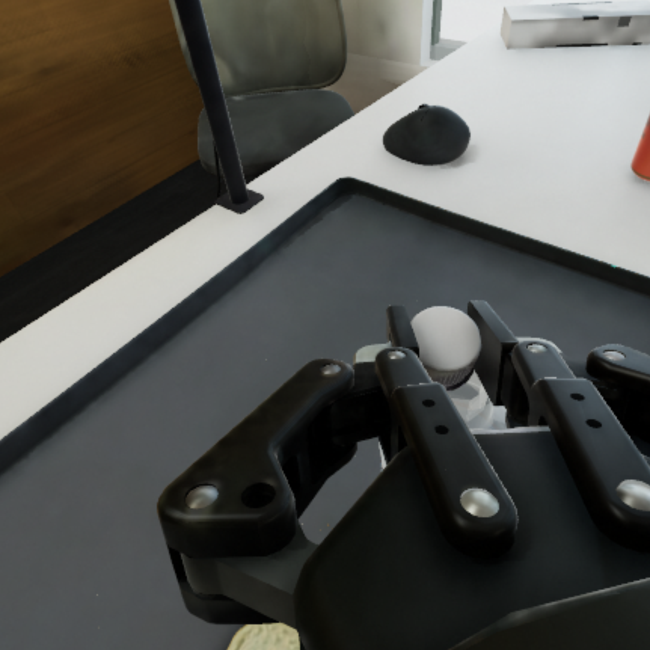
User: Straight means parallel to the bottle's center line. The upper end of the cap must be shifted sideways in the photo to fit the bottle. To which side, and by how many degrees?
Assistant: Left, 6°

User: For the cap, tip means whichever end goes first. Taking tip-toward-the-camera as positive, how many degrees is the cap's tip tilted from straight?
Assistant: -11 degrees

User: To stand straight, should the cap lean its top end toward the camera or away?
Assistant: away

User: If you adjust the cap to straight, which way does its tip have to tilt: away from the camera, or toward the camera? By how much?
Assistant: Toward the camera, 11 degrees

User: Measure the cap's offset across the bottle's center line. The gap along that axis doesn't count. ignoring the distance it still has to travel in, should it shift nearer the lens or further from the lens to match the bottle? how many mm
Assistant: nearer the lens, 3 mm

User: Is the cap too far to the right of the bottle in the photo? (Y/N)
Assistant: N

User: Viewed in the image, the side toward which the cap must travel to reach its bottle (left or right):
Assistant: Right
